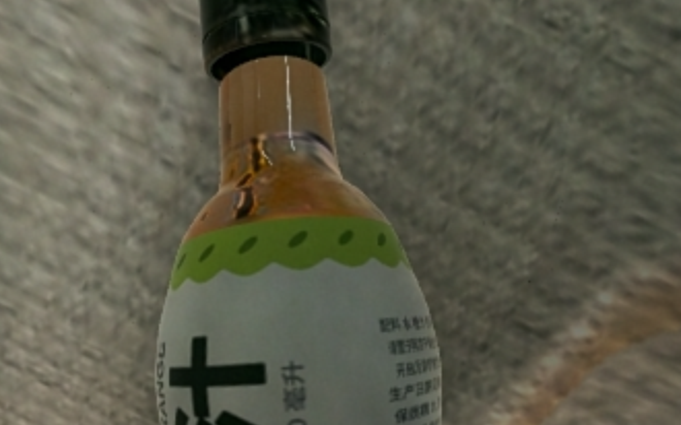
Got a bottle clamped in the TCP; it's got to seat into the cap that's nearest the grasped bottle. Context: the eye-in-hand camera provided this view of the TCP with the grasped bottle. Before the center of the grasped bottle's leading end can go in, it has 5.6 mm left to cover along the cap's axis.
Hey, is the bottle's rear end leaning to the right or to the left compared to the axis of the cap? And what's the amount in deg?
0 degrees
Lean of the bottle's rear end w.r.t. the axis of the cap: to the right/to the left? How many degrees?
0 degrees
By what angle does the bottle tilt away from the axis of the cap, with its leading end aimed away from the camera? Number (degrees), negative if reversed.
12
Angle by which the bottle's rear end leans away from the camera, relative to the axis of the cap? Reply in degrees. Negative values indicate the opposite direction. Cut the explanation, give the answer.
-12
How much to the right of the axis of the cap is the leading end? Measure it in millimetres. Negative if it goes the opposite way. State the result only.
0
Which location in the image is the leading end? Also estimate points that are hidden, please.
(272, 88)
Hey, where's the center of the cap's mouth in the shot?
(268, 65)
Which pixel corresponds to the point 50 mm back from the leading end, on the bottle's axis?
(289, 292)
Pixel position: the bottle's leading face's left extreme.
(219, 95)
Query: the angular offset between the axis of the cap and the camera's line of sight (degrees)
72 degrees
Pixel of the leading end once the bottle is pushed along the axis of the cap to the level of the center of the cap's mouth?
(269, 62)
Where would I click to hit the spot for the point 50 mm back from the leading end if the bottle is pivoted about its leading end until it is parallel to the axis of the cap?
(290, 292)
